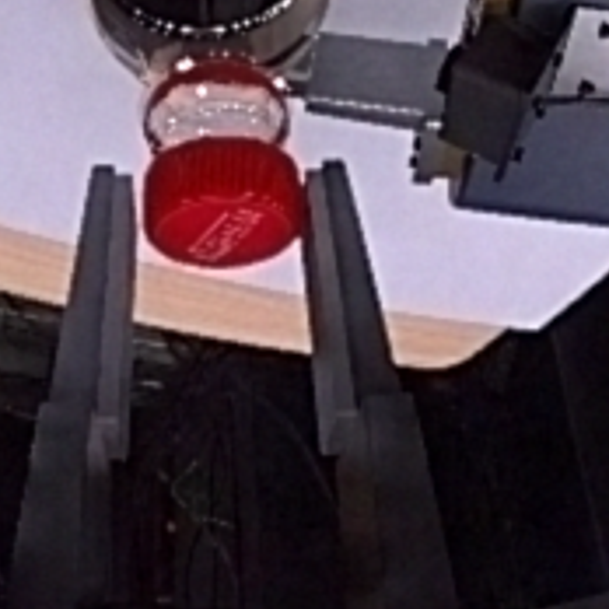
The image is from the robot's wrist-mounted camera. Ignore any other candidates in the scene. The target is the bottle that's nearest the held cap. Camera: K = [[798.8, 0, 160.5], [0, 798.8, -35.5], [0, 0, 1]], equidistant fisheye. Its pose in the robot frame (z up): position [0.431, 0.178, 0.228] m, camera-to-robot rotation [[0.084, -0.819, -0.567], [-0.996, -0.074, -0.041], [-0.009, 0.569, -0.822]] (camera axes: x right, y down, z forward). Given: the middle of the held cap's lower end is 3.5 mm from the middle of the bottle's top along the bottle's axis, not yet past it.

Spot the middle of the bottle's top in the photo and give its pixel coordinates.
(219, 172)

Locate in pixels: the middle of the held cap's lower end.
(221, 179)

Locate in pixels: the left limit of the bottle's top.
(154, 176)

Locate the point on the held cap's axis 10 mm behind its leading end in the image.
(223, 224)

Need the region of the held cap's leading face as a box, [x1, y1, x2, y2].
[143, 132, 299, 220]

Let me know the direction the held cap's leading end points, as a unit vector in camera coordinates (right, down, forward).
[0.02, -0.65, 0.76]

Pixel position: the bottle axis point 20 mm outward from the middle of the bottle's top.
(224, 256)

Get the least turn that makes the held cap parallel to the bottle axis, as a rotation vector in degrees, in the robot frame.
[0, 6, 0]

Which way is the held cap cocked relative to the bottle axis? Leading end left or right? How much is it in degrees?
right, 1 degree

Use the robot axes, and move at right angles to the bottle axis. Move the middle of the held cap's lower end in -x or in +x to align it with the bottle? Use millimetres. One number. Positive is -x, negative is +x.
2.0

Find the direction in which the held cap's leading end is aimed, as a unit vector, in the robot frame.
[0.10, -0.01, -0.99]

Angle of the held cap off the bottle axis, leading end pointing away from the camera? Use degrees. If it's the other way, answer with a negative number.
-6

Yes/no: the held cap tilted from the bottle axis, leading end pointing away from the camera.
no

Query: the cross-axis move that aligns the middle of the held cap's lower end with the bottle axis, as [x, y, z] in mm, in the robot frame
[-2.0, 0.0, 0.0]

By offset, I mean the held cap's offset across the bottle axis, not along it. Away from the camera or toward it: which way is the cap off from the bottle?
toward

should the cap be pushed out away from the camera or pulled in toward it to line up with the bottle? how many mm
pushed out away from the camera, 1.9 mm

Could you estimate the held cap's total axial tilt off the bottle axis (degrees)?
6 degrees
